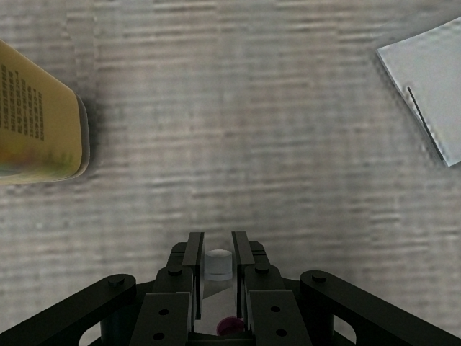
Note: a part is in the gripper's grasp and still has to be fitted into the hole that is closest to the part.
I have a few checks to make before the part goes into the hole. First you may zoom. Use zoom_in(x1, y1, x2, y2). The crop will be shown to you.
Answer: zoom_in(130, 216, 260, 346)
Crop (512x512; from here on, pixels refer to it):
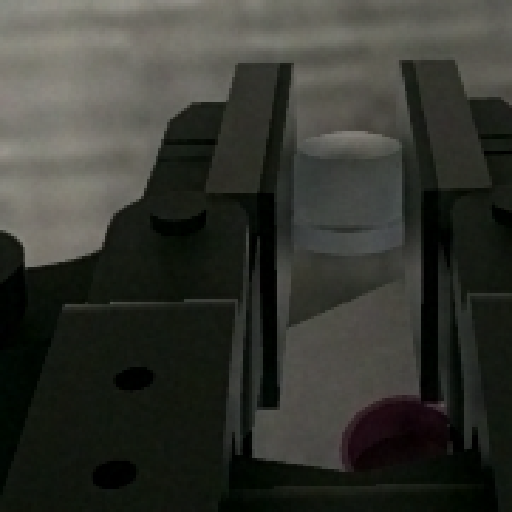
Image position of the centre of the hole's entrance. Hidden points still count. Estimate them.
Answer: (405, 448)
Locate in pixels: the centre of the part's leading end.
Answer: (349, 234)
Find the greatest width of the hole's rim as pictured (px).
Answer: 115
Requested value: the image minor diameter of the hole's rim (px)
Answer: 96
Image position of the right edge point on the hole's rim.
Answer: (463, 446)
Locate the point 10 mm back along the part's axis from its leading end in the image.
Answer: (349, 149)
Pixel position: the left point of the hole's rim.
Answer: (347, 449)
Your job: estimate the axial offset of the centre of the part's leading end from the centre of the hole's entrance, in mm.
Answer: 39
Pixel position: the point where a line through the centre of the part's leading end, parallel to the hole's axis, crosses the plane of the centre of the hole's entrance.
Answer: (355, 464)
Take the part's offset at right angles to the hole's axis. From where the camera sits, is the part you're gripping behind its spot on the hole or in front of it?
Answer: In front
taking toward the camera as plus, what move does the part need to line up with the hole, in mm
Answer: -2 mm
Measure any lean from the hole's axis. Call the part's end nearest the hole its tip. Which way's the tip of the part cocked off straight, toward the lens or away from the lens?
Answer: Toward
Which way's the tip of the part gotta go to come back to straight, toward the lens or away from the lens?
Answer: Away
